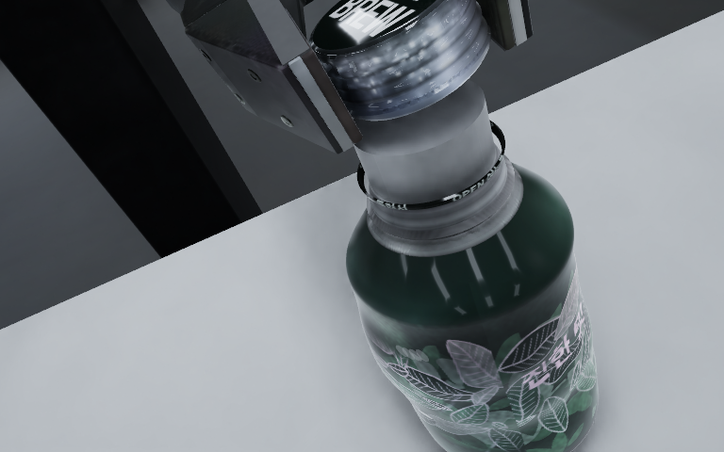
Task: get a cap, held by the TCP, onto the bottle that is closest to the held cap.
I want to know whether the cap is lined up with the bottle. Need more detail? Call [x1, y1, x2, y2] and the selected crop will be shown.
[280, 0, 530, 250]
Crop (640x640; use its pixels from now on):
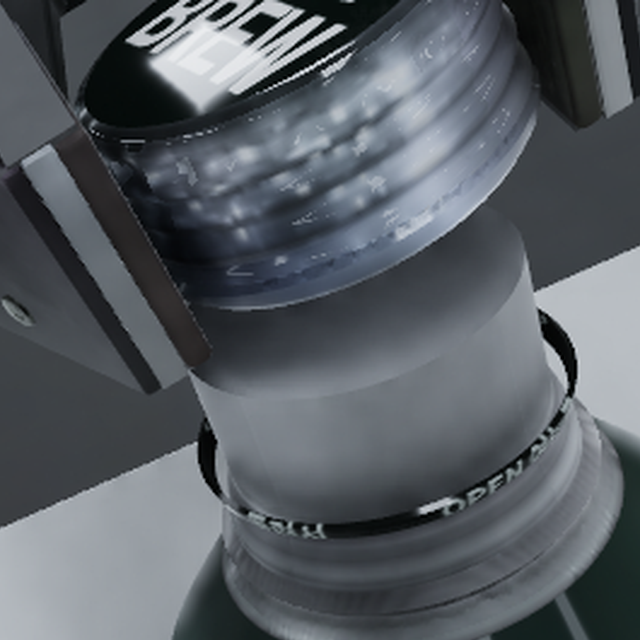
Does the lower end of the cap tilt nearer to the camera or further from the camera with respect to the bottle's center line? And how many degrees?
0.9 degrees further
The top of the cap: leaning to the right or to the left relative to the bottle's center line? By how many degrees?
7.8 degrees left
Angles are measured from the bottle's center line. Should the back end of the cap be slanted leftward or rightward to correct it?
It should be slanted rightward.
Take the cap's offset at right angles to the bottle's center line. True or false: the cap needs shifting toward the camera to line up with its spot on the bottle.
True
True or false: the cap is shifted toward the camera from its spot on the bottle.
False
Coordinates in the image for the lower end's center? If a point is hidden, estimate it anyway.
(340, 183)
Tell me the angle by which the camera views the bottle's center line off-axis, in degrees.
60.4
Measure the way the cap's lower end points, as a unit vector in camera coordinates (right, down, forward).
[0.44, 0.66, 0.61]
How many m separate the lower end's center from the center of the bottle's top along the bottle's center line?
0.0092 m
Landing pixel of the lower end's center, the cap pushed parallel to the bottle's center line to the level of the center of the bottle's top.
(365, 268)
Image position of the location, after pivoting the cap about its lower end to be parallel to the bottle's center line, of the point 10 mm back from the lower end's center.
(311, 81)
